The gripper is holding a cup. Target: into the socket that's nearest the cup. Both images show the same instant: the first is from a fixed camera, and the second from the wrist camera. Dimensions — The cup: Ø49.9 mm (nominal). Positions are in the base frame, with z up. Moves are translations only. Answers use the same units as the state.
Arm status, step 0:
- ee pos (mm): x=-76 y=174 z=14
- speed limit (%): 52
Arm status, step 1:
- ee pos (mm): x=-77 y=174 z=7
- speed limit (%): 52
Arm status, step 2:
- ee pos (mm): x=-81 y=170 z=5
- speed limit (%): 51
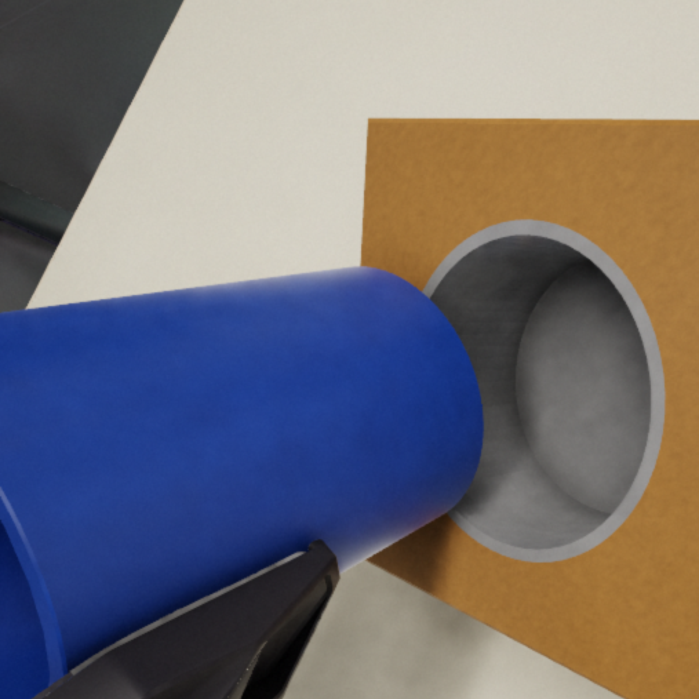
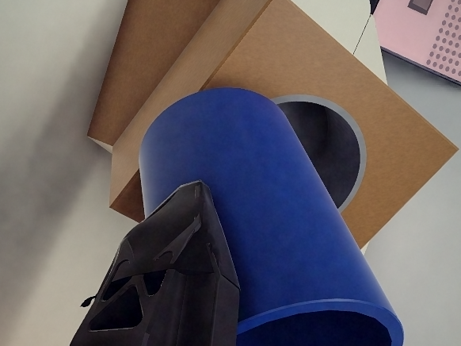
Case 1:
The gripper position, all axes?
x=-81 y=170 z=5
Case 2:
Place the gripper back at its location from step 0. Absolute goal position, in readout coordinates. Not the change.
x=-76 y=174 z=14
